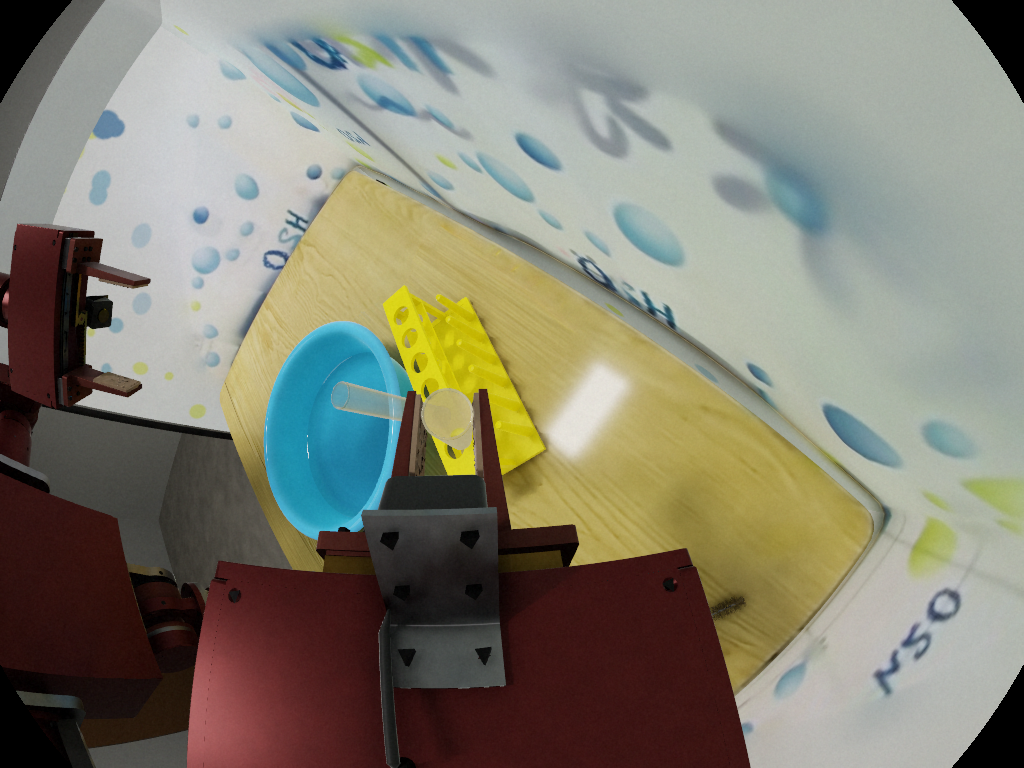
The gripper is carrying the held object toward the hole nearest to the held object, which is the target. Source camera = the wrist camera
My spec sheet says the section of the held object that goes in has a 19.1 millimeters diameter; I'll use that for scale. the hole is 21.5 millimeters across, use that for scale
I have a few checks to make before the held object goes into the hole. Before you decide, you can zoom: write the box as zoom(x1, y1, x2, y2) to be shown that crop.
zoom(400, 380, 520, 500)
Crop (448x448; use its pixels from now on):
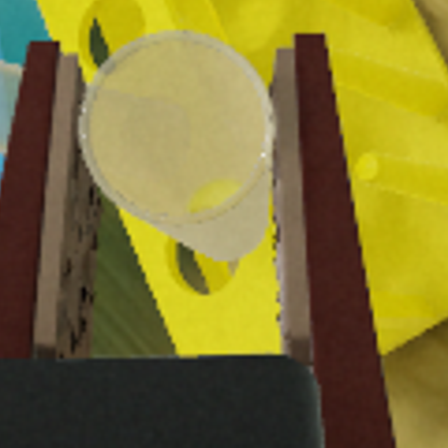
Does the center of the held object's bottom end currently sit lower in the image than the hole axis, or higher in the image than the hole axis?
Higher
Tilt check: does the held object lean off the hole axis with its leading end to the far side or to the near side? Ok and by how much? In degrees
31 deg to the far side
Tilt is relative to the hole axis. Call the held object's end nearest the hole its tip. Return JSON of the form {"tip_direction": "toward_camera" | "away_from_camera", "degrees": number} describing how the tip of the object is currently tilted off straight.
{"tip_direction": "away_from_camera", "degrees": 31}
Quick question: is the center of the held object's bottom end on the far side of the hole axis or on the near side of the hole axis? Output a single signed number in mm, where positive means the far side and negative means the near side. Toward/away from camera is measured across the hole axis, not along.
-12
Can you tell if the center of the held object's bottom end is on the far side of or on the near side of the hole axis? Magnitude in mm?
12 mm to the near side
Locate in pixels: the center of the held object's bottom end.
(225, 219)
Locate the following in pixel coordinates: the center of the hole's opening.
(202, 250)
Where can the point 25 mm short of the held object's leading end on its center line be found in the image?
(222, 214)
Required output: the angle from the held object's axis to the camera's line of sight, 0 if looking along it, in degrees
3
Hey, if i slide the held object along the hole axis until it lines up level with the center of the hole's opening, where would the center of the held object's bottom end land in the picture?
(247, 222)
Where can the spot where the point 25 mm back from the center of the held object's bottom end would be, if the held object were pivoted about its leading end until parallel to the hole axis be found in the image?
(163, 210)
